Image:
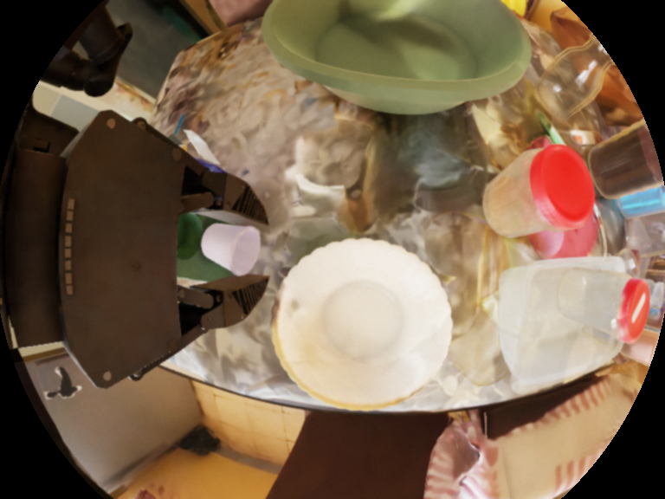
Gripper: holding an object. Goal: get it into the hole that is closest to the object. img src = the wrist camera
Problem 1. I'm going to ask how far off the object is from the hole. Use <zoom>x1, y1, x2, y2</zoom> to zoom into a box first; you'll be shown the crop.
<zoom>150, 190, 260, 300</zoom>
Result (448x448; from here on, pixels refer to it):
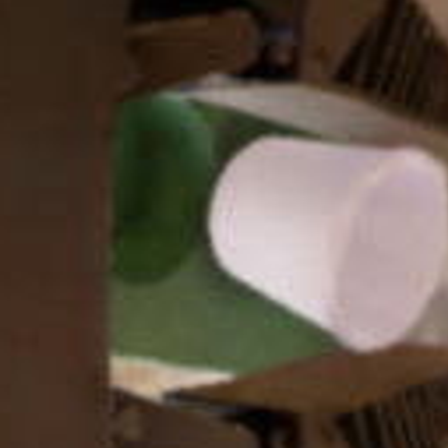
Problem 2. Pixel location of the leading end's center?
(254, 206)
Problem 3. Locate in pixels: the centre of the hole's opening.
(151, 188)
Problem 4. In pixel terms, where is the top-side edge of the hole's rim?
(174, 92)
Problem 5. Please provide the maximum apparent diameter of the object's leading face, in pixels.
141 px
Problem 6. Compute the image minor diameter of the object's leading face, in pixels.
87 px
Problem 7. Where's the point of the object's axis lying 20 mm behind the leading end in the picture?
(325, 229)
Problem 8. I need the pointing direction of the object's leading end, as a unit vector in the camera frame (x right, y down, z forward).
[-0.95, -0.26, 0.19]
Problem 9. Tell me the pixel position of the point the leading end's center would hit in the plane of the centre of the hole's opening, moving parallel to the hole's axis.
(236, 202)
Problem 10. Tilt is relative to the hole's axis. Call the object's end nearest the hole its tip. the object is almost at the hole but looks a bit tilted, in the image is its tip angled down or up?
its tip is angled up.
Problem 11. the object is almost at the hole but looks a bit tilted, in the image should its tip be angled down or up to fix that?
its tip should be angled down.
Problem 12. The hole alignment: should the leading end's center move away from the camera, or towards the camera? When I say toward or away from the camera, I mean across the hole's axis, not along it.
Towards
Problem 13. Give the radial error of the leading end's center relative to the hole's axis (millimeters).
26.2 mm
